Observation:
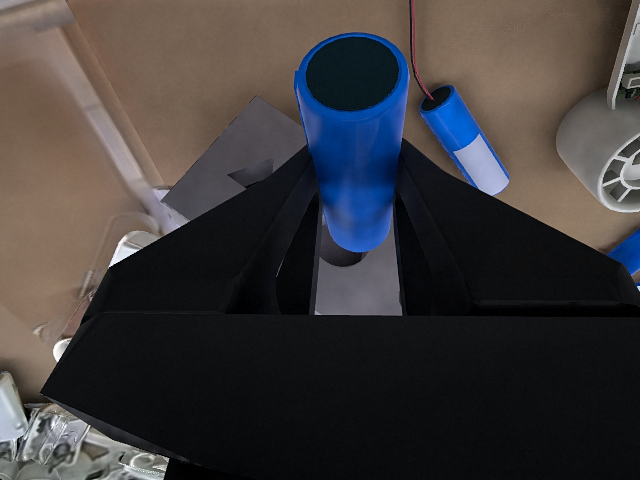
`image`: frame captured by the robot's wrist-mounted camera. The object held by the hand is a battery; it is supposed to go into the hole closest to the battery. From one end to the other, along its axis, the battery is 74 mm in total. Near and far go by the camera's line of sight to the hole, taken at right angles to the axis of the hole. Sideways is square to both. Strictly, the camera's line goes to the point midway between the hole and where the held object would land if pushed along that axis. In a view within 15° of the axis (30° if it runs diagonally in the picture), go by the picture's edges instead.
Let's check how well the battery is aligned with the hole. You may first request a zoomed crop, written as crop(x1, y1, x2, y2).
crop(240, 30, 550, 340)
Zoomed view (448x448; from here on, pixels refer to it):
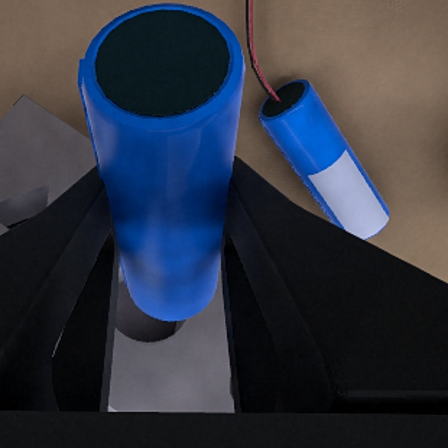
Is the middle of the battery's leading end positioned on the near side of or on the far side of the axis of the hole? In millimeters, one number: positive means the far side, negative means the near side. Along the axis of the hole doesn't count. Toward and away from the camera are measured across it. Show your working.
Leading end at (170, 281), hole at (146, 299)
Gap along the axis ≈ 33.1 mm
Pushed straight in, it lands at (149, 315)
Its miss has a component of 11.6 px to the near side
Scale that way ≈ 3.13 px/mm
Offset = 11.6 / 3.13 = 3.7 mm
Answer: -3.7
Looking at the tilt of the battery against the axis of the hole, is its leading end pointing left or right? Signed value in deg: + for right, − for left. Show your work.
Leading end at (170, 281)
50 mm back along its center line: (164, 165)
If it were straight, that would be at (229, 190)
The difference has a component of 68.1 px left
At about 5.9 px/mm, that's 68.1 / 5.9 = 11.5 mm
Its rear end leans asin(11.5 / 50) = 13° that way, so its leading end points right
Answer: +13
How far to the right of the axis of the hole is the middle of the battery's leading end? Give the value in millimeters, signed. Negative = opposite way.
+3.2
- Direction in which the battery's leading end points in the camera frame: [0.11, 0.36, 0.93]
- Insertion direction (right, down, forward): [-0.11, 0.27, 0.96]
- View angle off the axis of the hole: 19°
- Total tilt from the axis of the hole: 13°
